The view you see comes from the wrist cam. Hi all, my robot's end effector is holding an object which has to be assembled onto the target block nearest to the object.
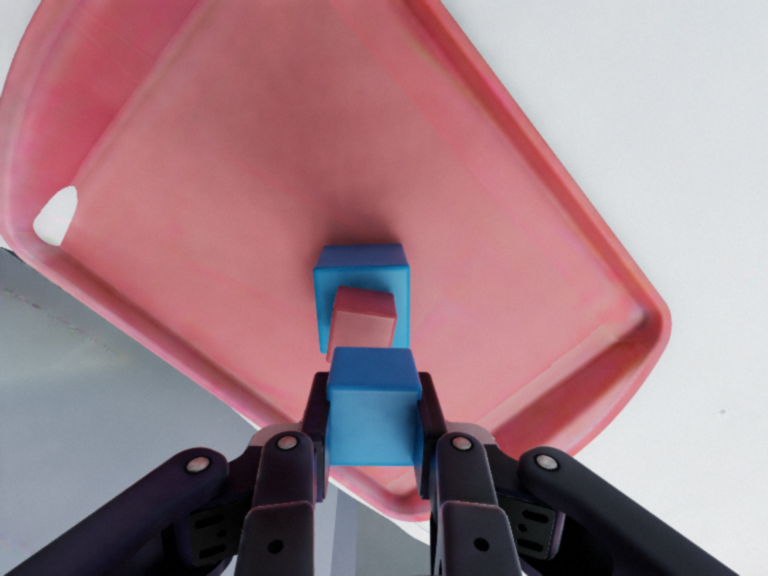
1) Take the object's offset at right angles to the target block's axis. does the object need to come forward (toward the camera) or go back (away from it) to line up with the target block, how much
forward, 1.5 mm
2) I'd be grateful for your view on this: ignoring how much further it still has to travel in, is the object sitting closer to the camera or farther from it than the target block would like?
farther
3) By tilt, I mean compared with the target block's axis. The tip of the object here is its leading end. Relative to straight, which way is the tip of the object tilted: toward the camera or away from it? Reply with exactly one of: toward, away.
away
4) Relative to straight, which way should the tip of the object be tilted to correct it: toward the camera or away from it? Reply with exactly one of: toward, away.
toward
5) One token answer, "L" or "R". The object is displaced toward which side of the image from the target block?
R
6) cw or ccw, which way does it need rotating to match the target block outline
cw
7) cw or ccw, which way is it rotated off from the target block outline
ccw
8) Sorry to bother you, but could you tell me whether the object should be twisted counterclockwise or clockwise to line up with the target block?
Clockwise
